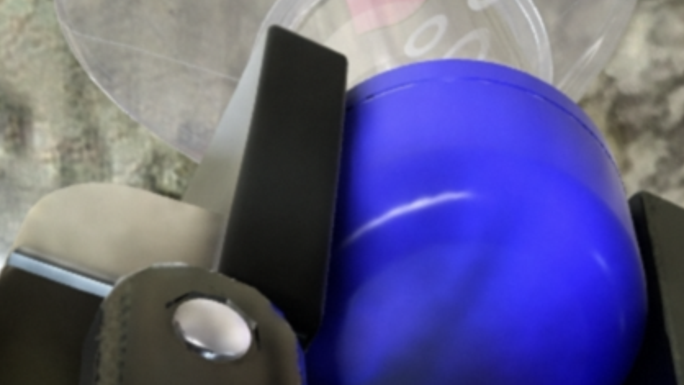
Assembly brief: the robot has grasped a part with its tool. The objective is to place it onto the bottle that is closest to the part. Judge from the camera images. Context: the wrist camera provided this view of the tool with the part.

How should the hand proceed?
Swing the part's rear end 7.2° right, pivoting on its leading end. Then push it straight on.
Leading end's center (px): (451, 217)
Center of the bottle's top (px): (436, 176)
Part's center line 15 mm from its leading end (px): (460, 310)
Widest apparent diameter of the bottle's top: 273 px
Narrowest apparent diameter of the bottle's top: 238 px
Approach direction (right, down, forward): [-0.21, -0.47, 0.86]
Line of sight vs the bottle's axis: 28.6°
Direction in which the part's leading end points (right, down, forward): [-0.08, -0.48, 0.87]
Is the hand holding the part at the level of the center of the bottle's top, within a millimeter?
No
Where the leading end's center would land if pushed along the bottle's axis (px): (437, 180)
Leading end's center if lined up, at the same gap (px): (450, 213)
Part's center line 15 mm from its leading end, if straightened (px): (484, 307)
